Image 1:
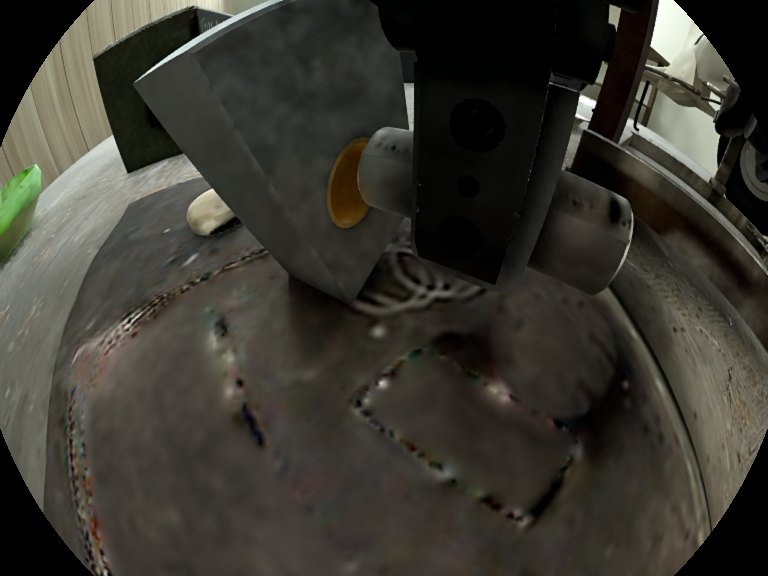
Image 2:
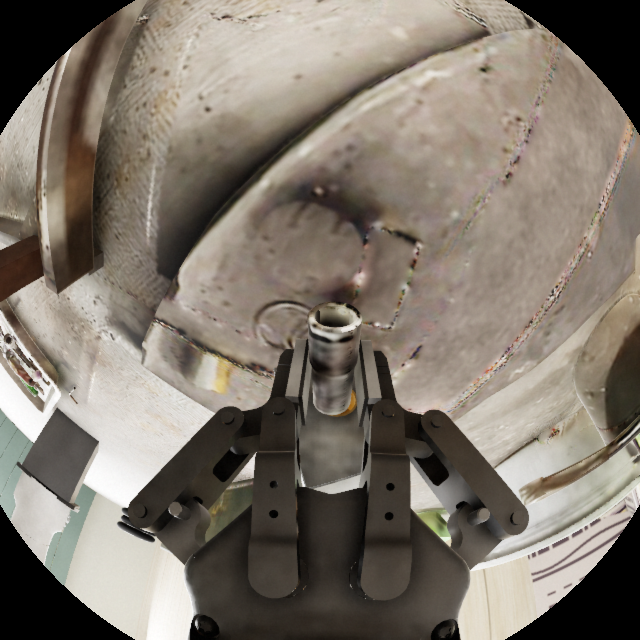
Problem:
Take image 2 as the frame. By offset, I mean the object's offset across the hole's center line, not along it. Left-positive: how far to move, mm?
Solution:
-2.9 mm
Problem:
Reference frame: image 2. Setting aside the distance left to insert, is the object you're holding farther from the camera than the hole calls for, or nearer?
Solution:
Nearer
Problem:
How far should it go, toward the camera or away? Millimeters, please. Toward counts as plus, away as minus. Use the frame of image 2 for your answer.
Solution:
-5.0 mm
